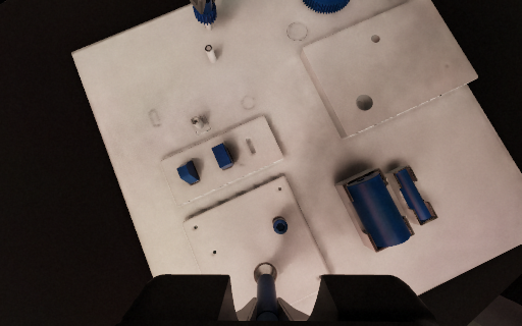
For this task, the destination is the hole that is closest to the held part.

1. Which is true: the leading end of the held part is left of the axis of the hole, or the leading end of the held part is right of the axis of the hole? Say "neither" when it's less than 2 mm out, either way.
neither

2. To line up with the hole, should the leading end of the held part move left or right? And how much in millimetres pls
left, 0.1 mm

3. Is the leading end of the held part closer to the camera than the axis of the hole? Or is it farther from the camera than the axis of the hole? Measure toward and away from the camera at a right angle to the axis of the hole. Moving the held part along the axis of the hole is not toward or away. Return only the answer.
farther

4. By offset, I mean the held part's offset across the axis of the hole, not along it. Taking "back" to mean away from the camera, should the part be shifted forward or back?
forward

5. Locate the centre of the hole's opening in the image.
(265,274)

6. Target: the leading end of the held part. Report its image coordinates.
(266,282)

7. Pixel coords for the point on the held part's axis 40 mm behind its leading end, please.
(267,314)

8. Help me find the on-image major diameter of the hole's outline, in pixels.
21 px

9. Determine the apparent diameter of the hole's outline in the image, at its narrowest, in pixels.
20 px

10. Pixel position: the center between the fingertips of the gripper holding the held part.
(266,302)

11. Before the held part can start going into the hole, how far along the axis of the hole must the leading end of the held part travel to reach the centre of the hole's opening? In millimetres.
10.6 mm

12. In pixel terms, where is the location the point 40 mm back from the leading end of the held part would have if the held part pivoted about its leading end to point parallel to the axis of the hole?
(267,313)

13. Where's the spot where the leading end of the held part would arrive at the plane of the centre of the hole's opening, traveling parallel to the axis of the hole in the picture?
(265,276)

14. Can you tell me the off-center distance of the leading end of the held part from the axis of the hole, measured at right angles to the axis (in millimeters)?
1.9 mm
